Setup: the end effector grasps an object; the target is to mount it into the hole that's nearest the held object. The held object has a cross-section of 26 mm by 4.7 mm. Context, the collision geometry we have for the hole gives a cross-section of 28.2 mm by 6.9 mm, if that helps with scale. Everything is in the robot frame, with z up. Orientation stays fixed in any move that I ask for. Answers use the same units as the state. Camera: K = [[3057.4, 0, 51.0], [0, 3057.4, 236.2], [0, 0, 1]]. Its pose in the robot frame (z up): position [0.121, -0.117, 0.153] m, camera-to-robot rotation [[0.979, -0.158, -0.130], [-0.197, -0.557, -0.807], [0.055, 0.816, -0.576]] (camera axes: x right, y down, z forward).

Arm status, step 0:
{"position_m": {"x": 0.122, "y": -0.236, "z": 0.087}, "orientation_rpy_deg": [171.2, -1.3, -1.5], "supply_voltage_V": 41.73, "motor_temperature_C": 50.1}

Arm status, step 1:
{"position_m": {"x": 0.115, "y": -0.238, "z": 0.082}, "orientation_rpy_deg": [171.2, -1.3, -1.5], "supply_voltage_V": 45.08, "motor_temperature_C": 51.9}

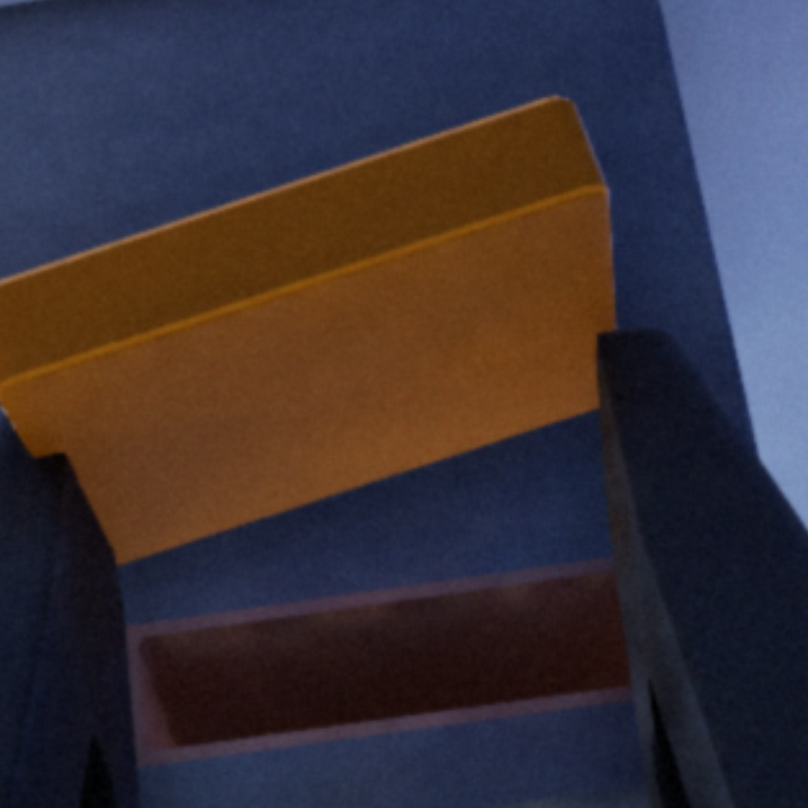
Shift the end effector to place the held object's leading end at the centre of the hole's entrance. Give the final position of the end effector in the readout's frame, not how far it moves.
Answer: {"x": 0.115, "y": -0.262, "z": 0.082}

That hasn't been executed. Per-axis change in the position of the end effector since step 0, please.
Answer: {"x": -0.007, "y": -0.002, "z": -0.005}
